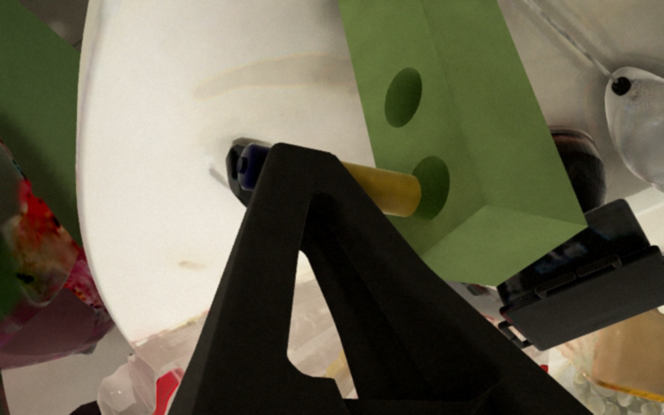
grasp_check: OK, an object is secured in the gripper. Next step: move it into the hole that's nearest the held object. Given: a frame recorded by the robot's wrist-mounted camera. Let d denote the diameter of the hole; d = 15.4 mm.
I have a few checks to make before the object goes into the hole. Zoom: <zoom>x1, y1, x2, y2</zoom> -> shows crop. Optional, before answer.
<zoom>350, 110, 490, 250</zoom>
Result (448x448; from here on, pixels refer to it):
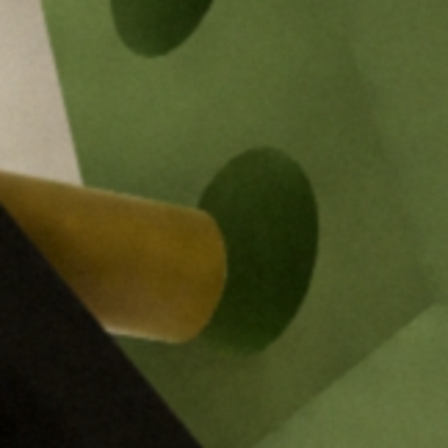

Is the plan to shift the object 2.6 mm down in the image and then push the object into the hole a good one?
No. That move goes the wrong way. Swing the object's back end 4° towards the camera, pivoting on its leading end. Move the object 2.6 mm up in the image. Then guide it straight in.
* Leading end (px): (194, 277)
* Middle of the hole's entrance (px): (247, 252)
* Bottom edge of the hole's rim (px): (224, 357)
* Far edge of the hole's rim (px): (185, 239)
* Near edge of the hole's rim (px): (315, 265)
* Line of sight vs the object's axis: 58°
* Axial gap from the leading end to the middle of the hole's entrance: 2.8 mm
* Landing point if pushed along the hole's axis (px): (224, 283)
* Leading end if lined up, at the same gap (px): (216, 245)
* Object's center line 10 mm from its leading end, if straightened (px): (81, 254)
